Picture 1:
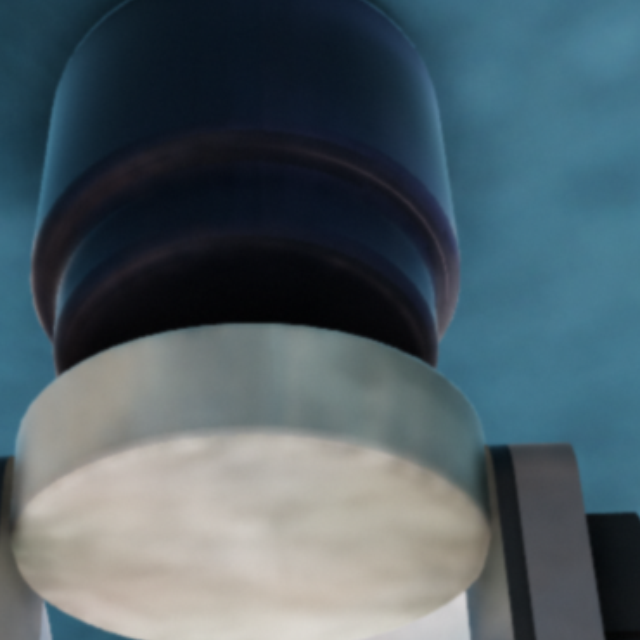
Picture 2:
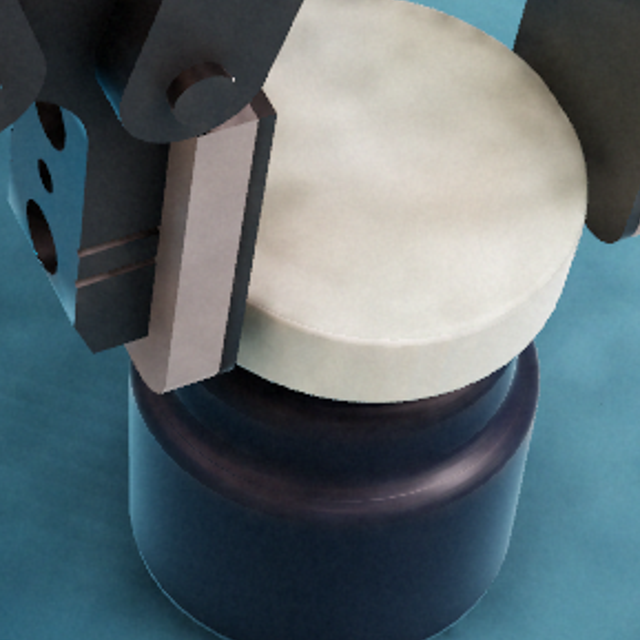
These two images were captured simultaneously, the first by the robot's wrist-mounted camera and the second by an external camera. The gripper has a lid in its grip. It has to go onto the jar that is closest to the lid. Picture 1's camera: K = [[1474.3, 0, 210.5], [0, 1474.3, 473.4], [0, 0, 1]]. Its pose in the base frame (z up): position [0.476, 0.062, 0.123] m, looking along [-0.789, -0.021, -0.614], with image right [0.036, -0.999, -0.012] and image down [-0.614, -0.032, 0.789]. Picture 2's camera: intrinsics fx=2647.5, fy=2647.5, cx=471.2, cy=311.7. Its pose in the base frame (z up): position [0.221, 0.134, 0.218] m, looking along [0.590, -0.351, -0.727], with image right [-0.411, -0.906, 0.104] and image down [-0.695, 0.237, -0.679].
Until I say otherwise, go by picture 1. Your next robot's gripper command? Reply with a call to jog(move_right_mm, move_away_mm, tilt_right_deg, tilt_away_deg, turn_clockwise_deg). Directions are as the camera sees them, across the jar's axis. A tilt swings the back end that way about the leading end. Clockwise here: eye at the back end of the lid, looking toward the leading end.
jog(-0.3, -0.4, 0, -8, 0)
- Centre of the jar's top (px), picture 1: (245, 378)
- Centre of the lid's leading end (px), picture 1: (249, 454)
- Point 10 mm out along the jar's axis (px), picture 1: (245, 466)
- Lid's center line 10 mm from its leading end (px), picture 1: (250, 558)
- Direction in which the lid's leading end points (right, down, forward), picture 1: [0.00, -0.87, 0.50]
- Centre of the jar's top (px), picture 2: (344, 285)
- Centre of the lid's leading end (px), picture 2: (355, 226)
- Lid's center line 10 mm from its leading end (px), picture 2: (370, 158)
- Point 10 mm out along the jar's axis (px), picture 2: (351, 211)
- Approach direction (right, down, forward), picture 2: [-0.10, 0.68, 0.73]
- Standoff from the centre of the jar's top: 8.3 mm
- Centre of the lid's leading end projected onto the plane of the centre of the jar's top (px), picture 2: (349, 287)
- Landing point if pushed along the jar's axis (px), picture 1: (249, 381)
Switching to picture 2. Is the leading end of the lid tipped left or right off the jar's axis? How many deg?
Left, 4°
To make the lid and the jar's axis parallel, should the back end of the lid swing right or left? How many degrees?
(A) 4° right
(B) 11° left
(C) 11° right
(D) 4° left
D
